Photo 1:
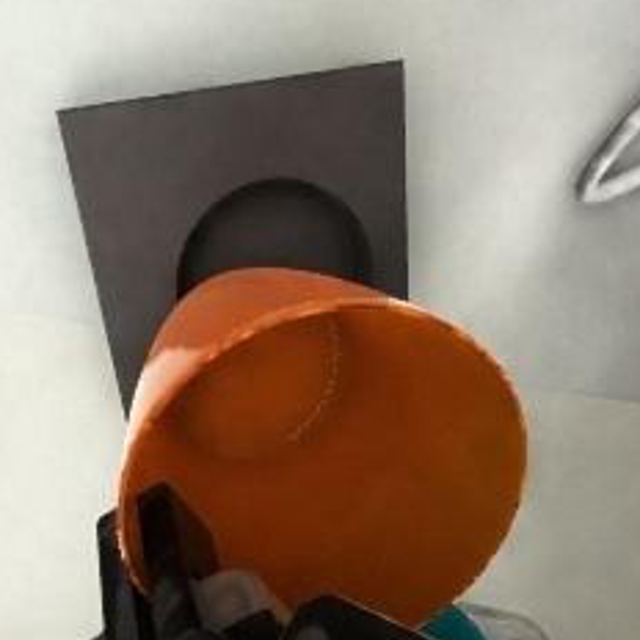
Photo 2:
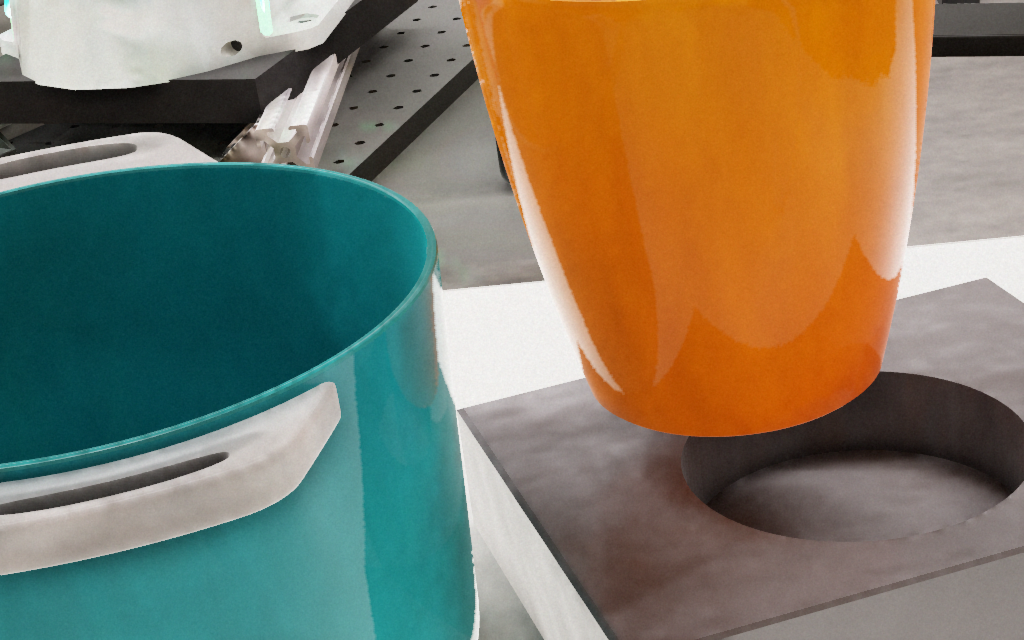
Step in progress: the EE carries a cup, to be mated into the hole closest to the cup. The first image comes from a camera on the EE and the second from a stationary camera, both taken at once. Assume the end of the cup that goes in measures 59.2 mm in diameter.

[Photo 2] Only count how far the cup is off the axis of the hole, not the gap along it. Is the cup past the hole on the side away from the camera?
Yes
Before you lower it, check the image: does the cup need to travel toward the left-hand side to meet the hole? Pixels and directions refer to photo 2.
No
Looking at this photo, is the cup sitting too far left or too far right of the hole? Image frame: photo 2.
It's sitting too far left.
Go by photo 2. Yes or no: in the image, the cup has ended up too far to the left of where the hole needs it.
Yes
